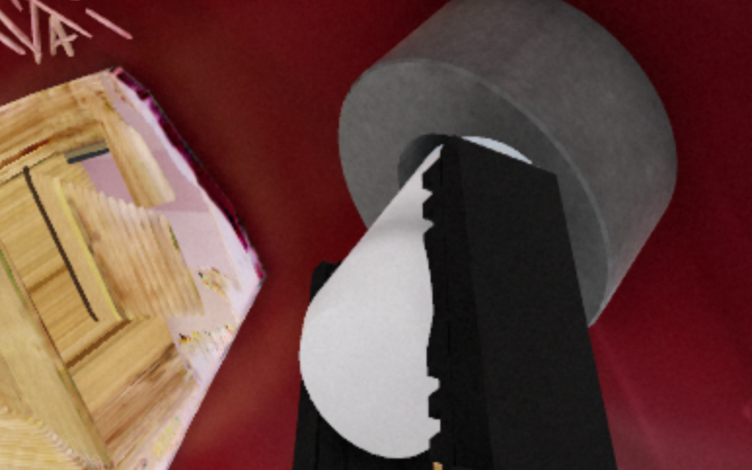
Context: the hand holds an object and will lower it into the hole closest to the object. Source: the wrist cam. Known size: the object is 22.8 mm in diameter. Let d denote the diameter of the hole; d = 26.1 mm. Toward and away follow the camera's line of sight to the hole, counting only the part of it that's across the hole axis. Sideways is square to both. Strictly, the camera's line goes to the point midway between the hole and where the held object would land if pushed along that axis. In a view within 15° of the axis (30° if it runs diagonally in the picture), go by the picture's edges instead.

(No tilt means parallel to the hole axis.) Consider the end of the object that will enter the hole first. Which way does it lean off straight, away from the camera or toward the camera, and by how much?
Away from the camera, 12°
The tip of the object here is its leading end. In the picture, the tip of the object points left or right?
left
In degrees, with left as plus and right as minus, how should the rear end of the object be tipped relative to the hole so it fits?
+4°
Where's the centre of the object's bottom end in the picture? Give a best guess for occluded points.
(487, 211)
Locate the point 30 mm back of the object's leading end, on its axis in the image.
(380, 368)
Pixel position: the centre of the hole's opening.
(462, 206)
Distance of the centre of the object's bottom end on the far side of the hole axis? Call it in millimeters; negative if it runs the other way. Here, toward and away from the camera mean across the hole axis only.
-16.2
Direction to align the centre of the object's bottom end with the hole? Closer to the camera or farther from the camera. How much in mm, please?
farther, 16.2 mm
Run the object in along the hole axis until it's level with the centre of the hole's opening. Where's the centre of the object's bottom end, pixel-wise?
(522, 170)
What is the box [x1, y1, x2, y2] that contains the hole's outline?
[397, 133, 532, 277]
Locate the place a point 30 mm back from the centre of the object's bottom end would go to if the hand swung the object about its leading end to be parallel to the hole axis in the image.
(345, 380)
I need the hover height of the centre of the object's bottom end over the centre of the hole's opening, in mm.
9.4 mm
